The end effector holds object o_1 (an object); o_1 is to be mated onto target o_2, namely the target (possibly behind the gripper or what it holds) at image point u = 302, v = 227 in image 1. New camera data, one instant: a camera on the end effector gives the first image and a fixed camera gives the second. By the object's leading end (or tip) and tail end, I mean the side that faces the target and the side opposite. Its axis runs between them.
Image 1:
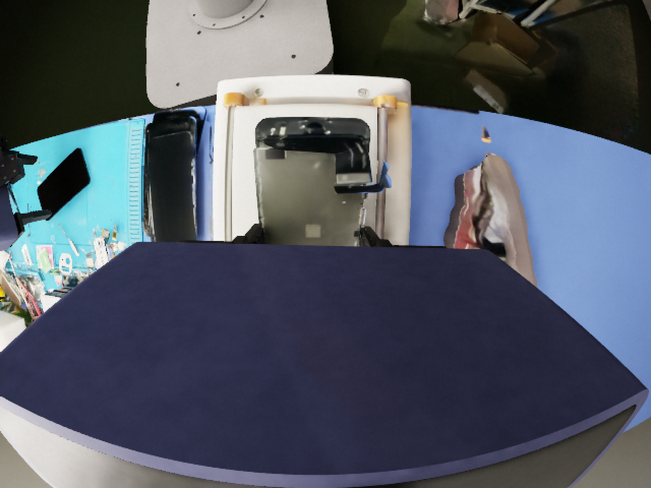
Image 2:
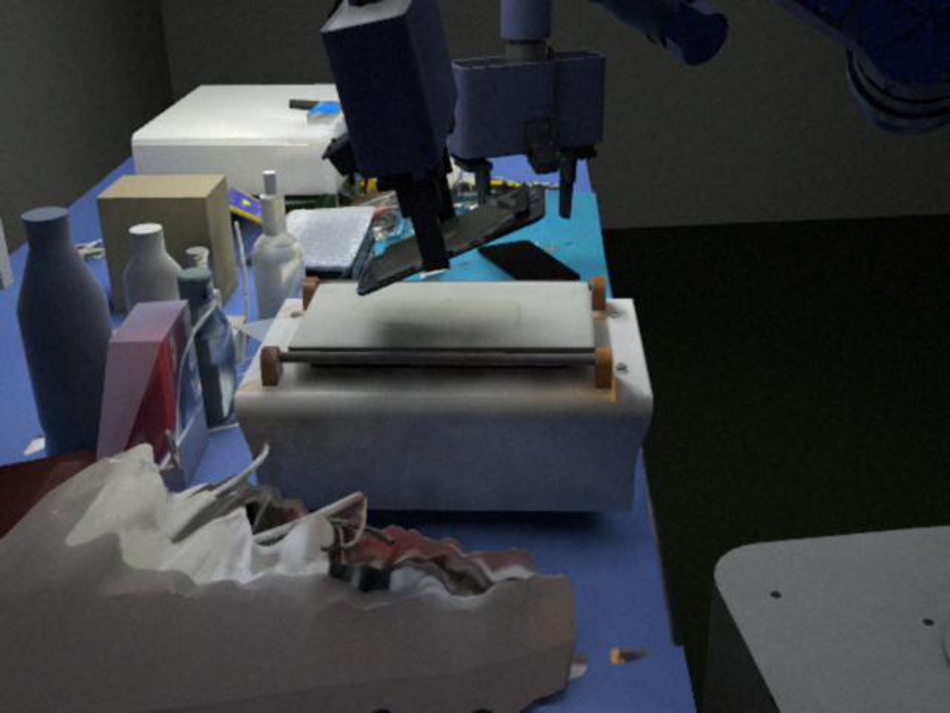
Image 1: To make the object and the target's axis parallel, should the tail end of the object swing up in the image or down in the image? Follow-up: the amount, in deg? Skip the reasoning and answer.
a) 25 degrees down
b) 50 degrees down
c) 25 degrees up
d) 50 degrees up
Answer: c
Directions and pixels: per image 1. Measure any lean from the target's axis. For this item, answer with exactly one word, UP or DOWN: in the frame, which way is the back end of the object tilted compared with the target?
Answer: DOWN
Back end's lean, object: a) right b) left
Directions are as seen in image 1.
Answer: a
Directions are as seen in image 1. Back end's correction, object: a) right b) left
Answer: b
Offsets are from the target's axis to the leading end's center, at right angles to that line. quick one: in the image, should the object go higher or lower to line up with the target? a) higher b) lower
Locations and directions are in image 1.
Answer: b
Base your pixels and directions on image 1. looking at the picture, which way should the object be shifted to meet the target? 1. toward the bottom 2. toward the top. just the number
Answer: 1
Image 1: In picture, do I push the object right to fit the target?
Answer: No
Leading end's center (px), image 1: (312, 227)
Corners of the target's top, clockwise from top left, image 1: (234, 105), (377, 104), (369, 343), (237, 338)
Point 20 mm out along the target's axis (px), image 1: (299, 230)
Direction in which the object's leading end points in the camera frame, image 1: [-0.03, -0.55, 0.83]
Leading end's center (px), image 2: (452, 242)
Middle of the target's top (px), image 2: (447, 312)
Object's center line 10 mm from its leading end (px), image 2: (445, 229)
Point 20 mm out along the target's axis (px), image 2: (446, 284)
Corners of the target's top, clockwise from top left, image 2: (318, 282), (589, 281), (597, 347), (286, 347)
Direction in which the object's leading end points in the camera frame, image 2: [0.43, 0.80, 0.41]
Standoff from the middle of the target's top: 52.8 mm
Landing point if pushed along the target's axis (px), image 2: (454, 318)
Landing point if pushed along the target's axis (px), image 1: (316, 220)
